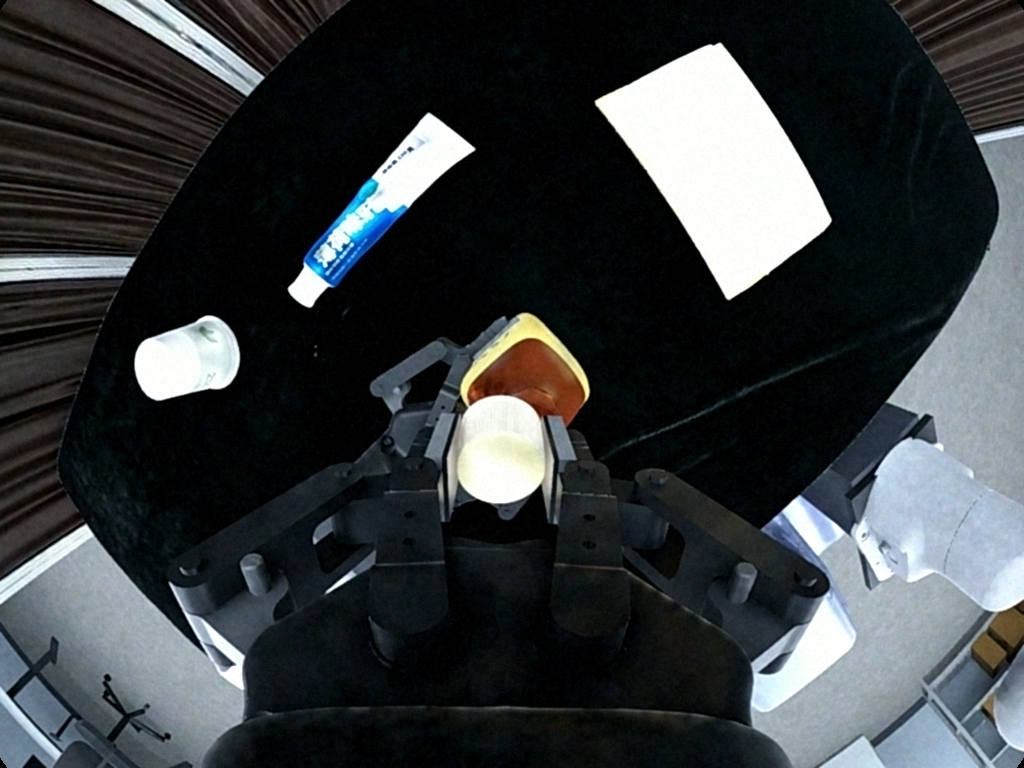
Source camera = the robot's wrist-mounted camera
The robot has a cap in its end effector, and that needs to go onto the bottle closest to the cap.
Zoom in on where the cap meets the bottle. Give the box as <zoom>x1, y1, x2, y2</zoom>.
<zoom>400, 330, 630, 560</zoom>
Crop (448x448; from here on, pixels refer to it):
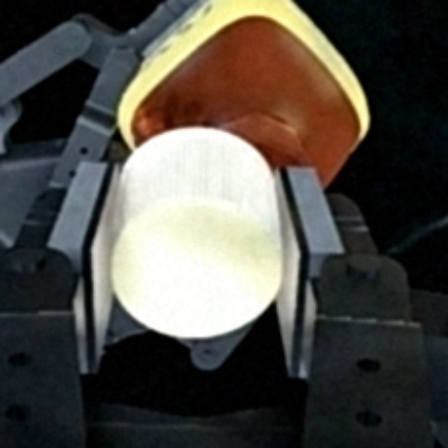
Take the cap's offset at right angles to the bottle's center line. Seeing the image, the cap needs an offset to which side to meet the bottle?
The right
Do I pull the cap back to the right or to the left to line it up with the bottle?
right
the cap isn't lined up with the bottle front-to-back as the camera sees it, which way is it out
forward, toward the camera
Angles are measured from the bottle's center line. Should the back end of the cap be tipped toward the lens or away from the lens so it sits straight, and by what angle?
Toward the lens, 13°
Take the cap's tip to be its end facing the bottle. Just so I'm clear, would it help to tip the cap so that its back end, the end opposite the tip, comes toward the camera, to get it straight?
Yes
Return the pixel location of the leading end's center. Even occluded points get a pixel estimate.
(198, 196)
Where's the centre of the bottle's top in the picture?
(259, 193)
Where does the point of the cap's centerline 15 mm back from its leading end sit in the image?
(197, 240)
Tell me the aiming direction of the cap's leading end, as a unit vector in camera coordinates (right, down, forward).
[-0.01, -0.43, 0.90]
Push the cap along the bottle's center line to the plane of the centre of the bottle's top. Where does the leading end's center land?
(199, 179)
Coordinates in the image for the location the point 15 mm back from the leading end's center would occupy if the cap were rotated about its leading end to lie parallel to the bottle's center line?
(196, 223)
